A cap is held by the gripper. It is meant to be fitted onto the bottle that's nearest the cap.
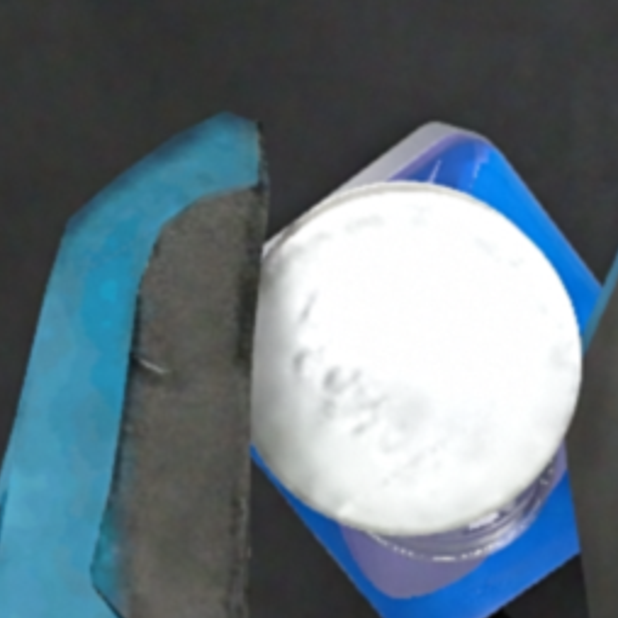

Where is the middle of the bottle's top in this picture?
(439, 454)
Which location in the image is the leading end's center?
(400, 341)
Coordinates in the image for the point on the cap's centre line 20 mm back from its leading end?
(404, 363)
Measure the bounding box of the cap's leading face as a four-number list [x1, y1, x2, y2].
[242, 182, 560, 496]
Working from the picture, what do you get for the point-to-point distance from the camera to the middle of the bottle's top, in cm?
20.0 cm
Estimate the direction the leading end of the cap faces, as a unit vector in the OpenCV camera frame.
[0.03, -0.10, 0.99]
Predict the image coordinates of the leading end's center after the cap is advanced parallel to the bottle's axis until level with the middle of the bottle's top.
(398, 317)
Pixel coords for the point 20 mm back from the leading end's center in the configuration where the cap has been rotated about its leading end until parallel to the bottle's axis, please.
(403, 370)
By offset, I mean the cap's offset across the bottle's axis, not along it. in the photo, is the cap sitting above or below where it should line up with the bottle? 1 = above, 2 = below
1
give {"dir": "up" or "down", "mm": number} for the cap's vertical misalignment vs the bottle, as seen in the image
{"dir": "up", "mm": 19.9}
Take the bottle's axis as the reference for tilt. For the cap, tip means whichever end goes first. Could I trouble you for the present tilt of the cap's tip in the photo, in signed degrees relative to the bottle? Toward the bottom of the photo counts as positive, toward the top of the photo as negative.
+2°
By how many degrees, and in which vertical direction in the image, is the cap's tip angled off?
2° down
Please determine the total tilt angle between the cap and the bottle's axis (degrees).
2°
